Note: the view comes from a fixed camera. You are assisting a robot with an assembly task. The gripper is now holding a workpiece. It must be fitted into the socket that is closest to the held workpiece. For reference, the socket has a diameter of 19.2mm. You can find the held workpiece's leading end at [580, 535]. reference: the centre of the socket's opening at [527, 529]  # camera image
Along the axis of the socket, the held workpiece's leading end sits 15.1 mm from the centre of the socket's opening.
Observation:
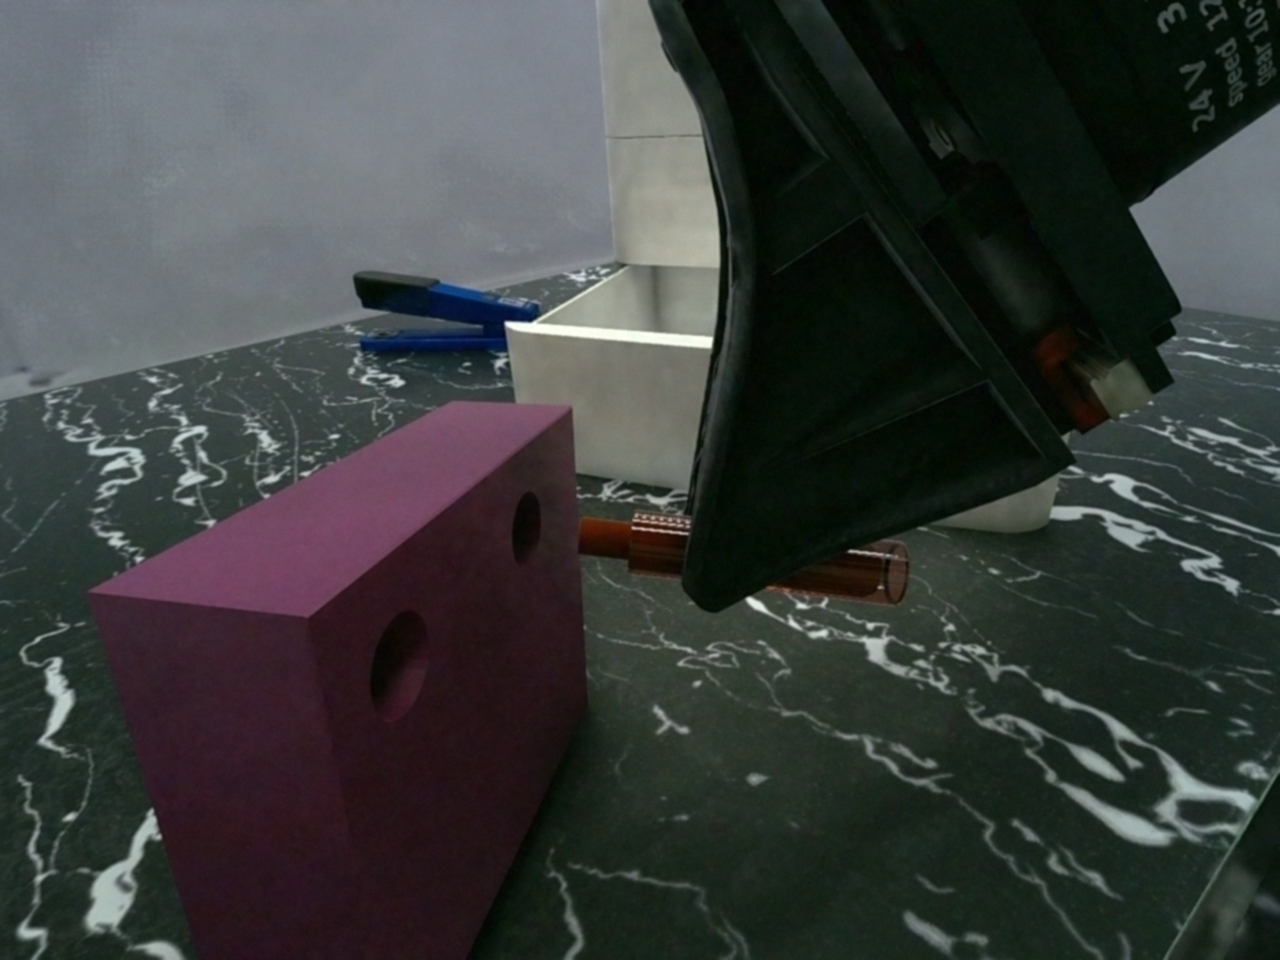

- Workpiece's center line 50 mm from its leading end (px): [786, 560]
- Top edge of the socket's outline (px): [530, 491]
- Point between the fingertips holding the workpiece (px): [675, 542]
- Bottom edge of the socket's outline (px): [523, 568]
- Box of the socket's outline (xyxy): [512, 491, 540, 567]
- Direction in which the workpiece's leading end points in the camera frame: [-0.99, -0.12, 0.00]
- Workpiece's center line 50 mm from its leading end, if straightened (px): [791, 552]
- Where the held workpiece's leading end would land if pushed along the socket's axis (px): [521, 530]
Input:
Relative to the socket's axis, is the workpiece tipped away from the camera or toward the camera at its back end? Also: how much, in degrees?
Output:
Away, 13 degrees
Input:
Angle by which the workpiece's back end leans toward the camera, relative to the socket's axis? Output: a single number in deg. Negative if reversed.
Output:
-13
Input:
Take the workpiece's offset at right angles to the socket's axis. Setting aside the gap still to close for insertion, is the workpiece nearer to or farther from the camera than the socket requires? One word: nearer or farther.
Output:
nearer
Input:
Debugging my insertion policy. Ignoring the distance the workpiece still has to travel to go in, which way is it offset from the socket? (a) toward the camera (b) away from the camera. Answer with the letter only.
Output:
a
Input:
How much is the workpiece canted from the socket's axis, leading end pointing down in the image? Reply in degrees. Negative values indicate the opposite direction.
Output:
-2
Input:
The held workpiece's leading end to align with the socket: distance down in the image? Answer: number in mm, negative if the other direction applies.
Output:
-0.5
